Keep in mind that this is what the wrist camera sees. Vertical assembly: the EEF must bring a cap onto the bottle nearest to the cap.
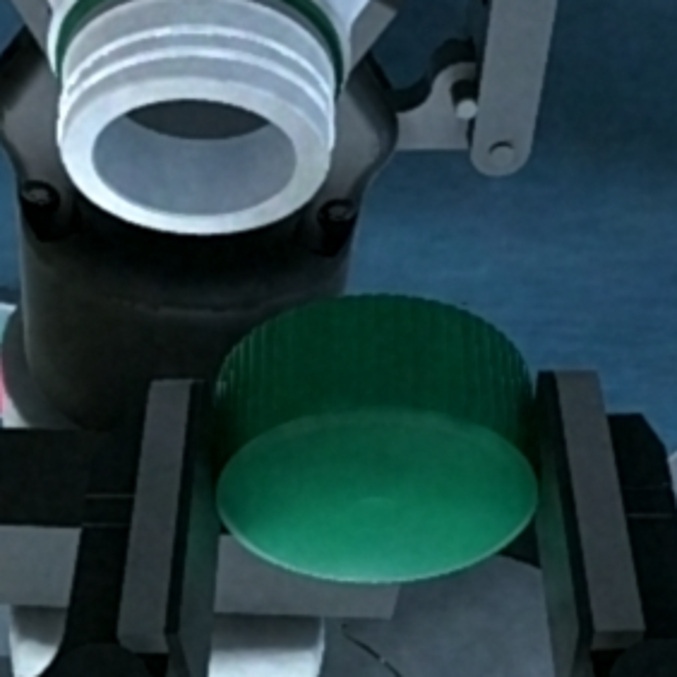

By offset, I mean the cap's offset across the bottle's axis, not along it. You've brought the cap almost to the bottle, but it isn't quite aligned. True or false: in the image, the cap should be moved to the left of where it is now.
True

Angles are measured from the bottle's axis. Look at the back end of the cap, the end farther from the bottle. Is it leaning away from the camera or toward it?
Toward it

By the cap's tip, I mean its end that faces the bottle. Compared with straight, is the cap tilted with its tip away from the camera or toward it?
It's tilted with its tip away from the camera.

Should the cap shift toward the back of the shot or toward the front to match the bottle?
Toward the front

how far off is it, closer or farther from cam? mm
farther, 20.5 mm
